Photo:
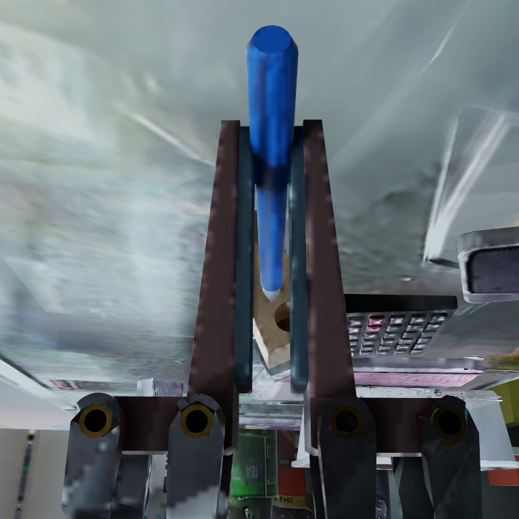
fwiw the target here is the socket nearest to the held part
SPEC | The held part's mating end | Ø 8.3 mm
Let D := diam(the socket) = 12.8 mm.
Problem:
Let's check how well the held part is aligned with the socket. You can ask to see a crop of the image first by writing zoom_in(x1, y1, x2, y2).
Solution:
zoom_in(210, 250, 340, 380)
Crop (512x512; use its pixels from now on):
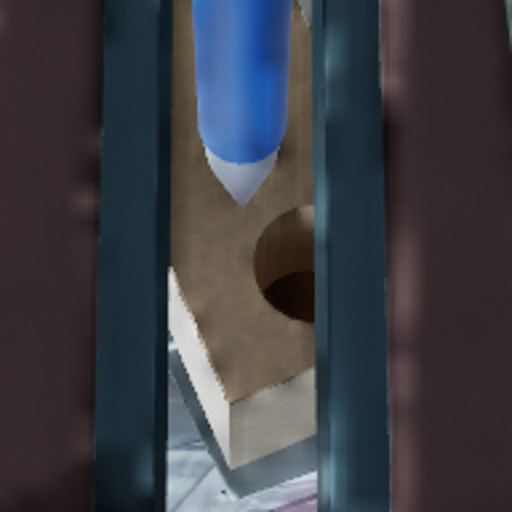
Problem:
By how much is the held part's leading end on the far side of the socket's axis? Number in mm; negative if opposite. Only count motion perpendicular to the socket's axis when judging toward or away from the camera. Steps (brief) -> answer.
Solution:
Leading end at (242, 202), socket at (313, 263)
Gap along the axis ≈ 5.9 mm
Pushed straight in, it lands at (242, 219)
Its miss has a component of 40.6 px away from the camera
Scale that way ≈ 9.05 px/mm
Offset = 40.6 / 9.05 = 4.5 mm
Answer: 4.5
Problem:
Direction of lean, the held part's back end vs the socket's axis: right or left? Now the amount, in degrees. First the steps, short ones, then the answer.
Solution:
Leading end at (242, 202)
30 mm back along its center line: (242, 90)
If it were straight, that would be at (241, 100)
The difference has a component of 0.1 px left
At about 10.92 px/mm, that's 0.1 / 10.92 = 0.0 mm
Its back end leans asin(0.0 / 30) = 0° that way
Answer: 0°
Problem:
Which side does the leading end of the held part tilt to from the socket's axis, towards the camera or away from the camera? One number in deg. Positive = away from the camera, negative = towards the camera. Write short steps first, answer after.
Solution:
Leading end at (242, 202)
30 mm back along its center line: (242, 90)
If it were straight, that would be at (241, 100)
The difference has a component of 9.6 px away from the camera
At about 10.22 px/mm, that's 9.6 / 10.22 = 0.9 mm
Its back end leans asin(0.9 / 30) = 2° that way, so its leading end points towards the camera
Answer: -2
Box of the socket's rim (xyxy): [252, 205, 374, 322]
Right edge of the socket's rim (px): (375, 266)
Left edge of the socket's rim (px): (252, 260)
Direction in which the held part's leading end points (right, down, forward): [0.02, 0.41, 0.91]
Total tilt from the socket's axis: 2°
